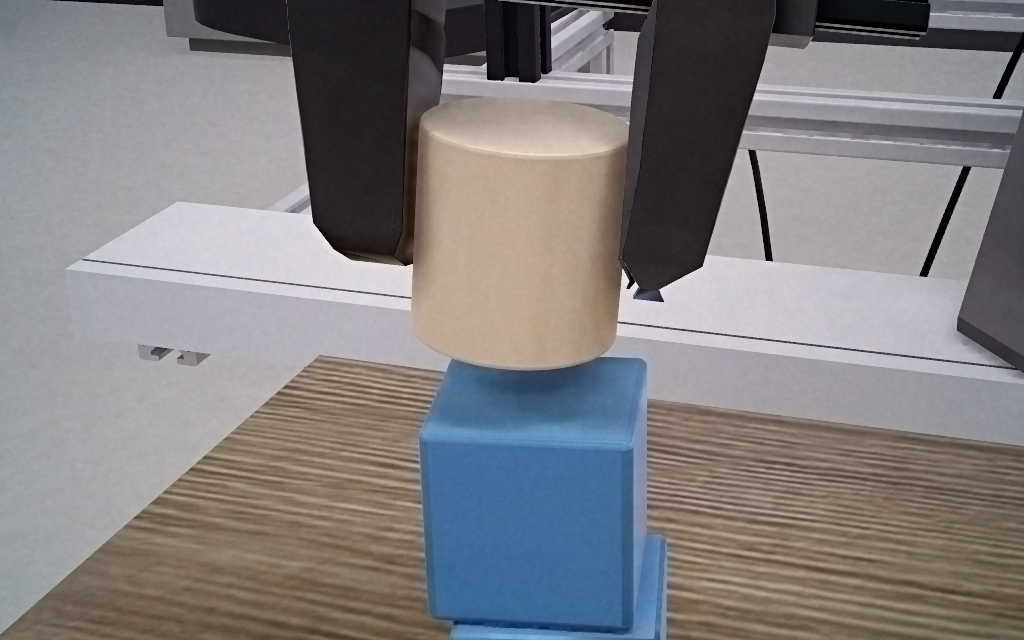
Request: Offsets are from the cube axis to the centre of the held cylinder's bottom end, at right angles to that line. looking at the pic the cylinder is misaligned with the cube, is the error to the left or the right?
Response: to the left
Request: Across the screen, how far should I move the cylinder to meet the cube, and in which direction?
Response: 3.1 mm to the right
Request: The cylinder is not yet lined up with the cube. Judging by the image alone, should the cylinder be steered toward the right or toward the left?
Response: Toward the right
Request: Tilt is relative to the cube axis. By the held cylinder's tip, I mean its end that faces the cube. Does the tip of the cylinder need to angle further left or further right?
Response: Further right
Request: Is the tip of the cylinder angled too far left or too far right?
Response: Too far left
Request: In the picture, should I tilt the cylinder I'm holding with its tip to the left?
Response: No
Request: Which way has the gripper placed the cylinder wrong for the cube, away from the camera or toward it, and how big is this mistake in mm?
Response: Away from the camera, 1.5 mm.
